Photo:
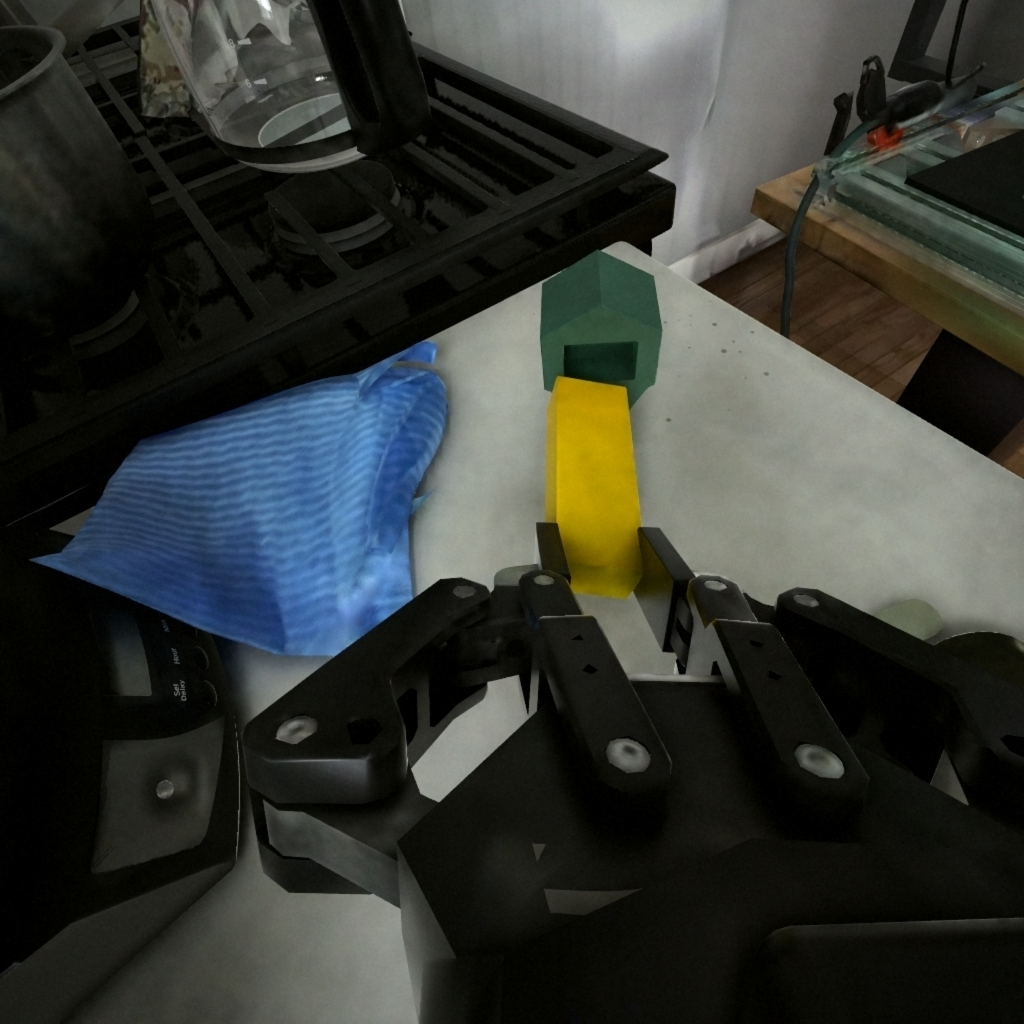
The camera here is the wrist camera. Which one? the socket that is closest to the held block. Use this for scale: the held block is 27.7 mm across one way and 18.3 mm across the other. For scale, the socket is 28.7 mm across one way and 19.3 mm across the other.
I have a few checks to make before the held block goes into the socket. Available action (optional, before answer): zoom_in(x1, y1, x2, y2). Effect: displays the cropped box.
zoom_in(410, 230, 830, 650)
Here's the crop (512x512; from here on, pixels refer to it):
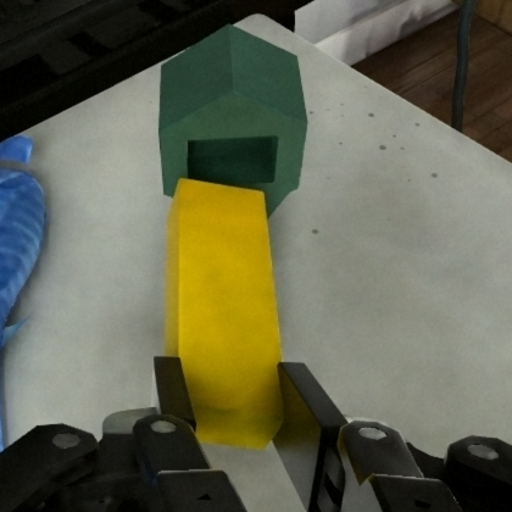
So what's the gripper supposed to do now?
Tilt the held block's back end 3° further from the camera, pivoting on its leading end. Twist it 16° anticlockwise, as seen from its back end. Shift the held block 6.1 mm to the right and 7.0 mm nearer to the camera. Then guide it straight in.
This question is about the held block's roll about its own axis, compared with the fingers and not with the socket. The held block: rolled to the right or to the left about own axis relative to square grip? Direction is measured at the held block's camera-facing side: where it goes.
Right
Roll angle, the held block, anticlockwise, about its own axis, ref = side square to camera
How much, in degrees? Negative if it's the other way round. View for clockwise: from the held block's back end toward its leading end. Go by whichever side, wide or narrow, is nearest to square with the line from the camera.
-17
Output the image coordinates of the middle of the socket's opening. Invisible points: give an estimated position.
(231, 162)
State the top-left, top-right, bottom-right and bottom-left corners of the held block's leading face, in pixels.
(179, 176), (264, 190), (246, 231), (166, 218)
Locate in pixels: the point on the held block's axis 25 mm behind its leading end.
(216, 260)
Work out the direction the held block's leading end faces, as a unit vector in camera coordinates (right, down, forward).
[0.05, -0.80, 0.60]
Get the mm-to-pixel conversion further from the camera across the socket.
2.4
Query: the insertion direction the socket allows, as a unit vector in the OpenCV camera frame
[0.05, -0.83, 0.56]
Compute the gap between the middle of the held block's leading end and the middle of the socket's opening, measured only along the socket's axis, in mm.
11.8
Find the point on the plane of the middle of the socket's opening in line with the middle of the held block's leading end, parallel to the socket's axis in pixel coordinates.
(213, 179)
